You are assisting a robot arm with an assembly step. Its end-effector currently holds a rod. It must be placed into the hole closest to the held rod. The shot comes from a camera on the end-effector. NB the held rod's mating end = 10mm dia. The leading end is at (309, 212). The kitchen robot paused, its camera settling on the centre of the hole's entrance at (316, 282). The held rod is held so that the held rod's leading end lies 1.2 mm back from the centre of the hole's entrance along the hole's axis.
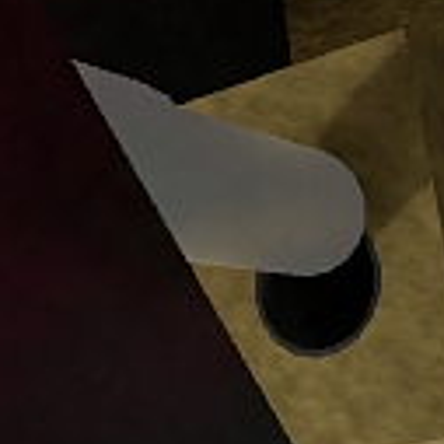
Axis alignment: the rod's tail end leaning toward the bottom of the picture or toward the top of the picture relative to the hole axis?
Down
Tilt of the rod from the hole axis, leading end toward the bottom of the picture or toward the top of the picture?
Up
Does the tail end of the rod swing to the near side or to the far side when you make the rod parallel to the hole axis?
Far side
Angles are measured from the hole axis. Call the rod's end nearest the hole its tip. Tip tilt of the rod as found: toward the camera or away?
As found, the tip is tilted 15° away from the camera.
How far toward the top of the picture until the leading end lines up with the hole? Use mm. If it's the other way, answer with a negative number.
-5.0
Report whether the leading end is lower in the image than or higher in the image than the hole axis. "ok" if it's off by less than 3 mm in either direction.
Higher
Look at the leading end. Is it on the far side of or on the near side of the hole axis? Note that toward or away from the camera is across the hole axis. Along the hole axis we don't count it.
Far side
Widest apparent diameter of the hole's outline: 136 px
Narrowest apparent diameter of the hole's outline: 112 px
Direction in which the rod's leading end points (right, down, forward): [0.45, 0.25, 0.86]
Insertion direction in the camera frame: [0.63, 0.36, 0.69]
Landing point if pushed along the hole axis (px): (316, 215)
